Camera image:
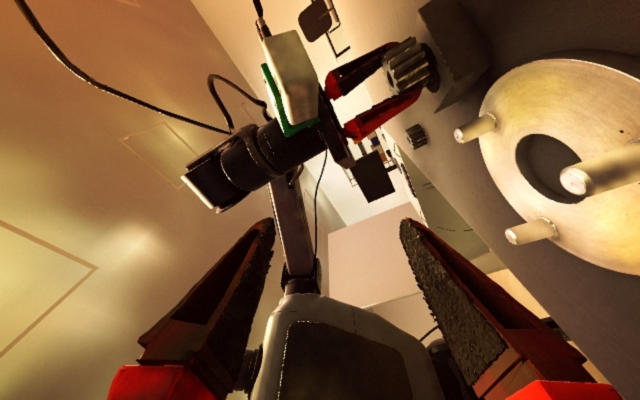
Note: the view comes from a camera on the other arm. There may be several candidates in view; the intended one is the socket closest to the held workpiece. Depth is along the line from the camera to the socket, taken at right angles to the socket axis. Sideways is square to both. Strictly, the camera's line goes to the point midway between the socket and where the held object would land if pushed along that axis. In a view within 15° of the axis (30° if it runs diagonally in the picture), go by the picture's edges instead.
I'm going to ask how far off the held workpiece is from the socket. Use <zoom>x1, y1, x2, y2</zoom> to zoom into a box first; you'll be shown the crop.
<zoom>340, 0, 510, 170</zoom>
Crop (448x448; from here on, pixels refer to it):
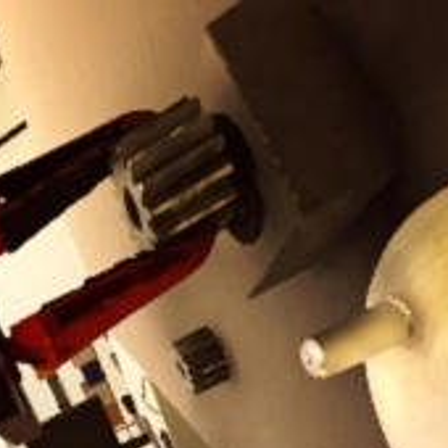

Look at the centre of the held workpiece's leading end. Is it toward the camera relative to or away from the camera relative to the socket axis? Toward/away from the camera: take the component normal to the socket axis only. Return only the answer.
Toward

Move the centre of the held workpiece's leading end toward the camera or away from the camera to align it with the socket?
Away

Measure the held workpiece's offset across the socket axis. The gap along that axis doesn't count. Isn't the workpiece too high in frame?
Yes

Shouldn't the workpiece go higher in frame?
No
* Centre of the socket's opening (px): (231, 182)
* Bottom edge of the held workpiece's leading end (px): (226, 227)
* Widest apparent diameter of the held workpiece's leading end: 138 px
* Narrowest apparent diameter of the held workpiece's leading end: 48 px
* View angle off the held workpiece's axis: 72°
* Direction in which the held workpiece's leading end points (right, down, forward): [0.86, -0.40, -0.31]
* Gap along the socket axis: 8.3 mm
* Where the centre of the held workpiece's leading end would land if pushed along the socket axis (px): (232, 148)
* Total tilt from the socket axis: 0°
